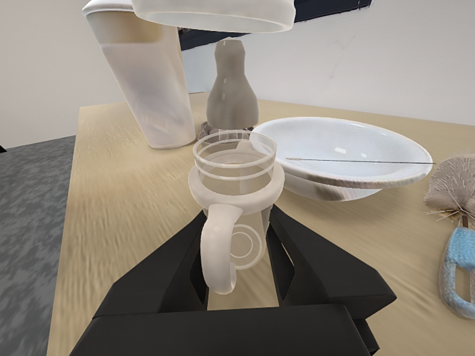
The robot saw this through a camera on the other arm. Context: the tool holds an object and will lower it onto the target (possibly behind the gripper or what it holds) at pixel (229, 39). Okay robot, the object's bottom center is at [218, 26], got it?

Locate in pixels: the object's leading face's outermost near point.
[213, 14]

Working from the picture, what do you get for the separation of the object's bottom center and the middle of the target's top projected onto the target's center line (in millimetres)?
4

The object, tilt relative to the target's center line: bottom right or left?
Left

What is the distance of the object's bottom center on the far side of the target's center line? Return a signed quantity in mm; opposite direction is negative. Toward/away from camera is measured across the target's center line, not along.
1

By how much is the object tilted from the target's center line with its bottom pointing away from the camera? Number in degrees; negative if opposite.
6

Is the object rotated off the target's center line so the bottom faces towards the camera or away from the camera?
Away

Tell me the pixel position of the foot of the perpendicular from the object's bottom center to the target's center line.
[228, 25]

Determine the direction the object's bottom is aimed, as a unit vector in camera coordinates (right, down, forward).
[-0.05, 0.73, 0.68]

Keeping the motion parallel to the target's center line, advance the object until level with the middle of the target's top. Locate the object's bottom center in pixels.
[219, 40]
